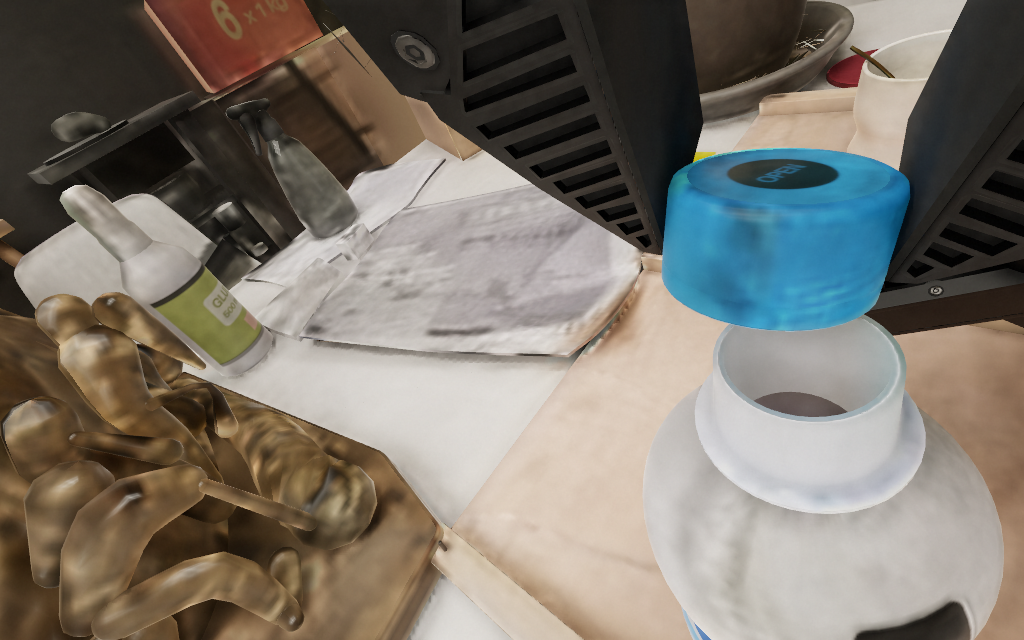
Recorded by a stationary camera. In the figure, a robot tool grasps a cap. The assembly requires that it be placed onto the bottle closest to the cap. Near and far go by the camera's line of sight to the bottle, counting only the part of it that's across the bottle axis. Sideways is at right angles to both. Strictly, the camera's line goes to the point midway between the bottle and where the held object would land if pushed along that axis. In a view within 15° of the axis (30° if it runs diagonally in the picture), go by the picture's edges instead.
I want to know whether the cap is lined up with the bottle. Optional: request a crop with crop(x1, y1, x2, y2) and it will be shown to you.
crop(580, 100, 1000, 520)
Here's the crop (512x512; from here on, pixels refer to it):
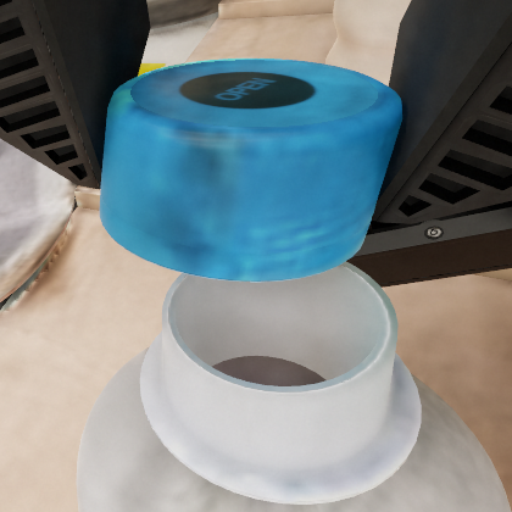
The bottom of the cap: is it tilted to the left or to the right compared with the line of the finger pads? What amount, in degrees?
0°
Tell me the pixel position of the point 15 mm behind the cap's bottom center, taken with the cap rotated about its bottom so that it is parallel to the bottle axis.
(218, 120)
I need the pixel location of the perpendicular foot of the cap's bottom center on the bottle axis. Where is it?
(271, 275)
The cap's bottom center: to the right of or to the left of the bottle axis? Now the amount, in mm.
left, 6 mm
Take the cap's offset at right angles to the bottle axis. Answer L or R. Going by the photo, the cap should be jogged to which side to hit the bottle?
R
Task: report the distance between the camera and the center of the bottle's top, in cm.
8.4 cm
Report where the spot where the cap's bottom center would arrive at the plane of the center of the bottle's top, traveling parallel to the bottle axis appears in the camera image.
(221, 253)
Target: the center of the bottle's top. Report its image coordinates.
(269, 313)
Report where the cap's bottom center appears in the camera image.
(220, 217)
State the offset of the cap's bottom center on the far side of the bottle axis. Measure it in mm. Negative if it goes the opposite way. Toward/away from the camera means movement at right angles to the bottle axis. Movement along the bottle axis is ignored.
11
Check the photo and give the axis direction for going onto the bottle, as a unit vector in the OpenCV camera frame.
[0.35, 0.70, 0.63]
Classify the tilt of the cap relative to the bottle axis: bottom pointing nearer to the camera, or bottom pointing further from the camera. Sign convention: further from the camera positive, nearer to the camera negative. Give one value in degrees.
-13
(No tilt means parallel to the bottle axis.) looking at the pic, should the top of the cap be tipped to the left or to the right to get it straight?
left
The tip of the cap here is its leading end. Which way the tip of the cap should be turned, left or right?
It should be turned to the right.
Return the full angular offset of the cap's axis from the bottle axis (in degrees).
16°
